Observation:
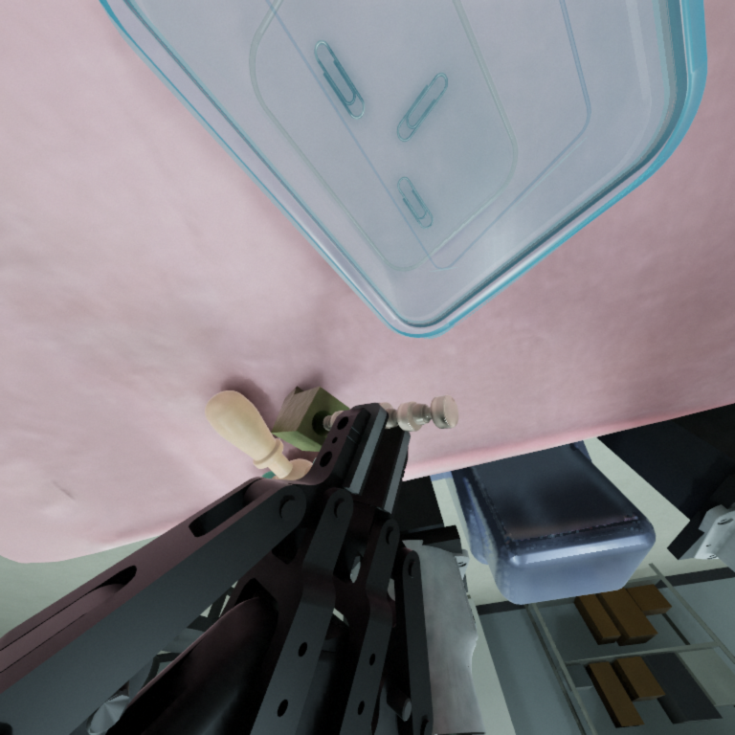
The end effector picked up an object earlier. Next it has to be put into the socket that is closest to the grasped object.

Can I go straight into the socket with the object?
No. Tilt the object's back end 3 deg towards the camera, pivoting on its leading end. Move the object 1.8 mm towards the camera. Then push it straight in.
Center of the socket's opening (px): (323,423)
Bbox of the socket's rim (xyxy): [312, 410, 334, 436]
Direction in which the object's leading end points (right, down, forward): [-0.70, 0.21, 0.68]
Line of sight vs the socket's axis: 31 deg
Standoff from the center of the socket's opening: 2.5 mm
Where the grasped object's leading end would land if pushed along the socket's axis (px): (325,423)
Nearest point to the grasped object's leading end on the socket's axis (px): (325,422)
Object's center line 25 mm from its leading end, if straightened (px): (352,420)
